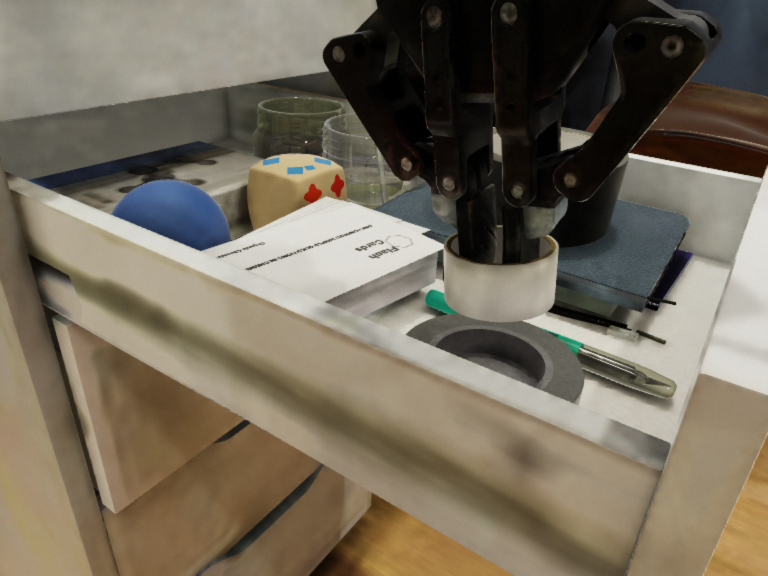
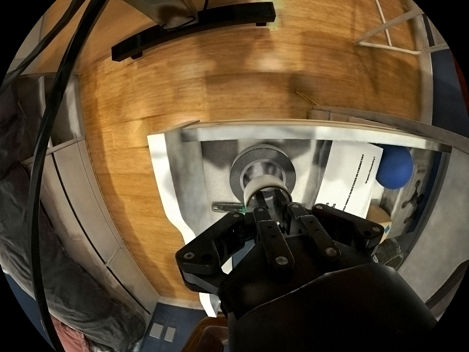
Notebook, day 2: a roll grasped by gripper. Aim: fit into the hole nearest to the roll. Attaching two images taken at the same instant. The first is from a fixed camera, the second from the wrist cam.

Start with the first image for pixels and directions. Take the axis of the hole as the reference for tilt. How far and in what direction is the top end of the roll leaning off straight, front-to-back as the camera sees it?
1.6° away from the camera

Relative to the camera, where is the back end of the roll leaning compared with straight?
Away from the camera

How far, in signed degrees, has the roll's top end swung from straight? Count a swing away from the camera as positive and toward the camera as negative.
+1.6°

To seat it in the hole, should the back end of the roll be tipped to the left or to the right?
right

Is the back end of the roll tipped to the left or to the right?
left

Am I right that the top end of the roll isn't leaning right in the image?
Yes
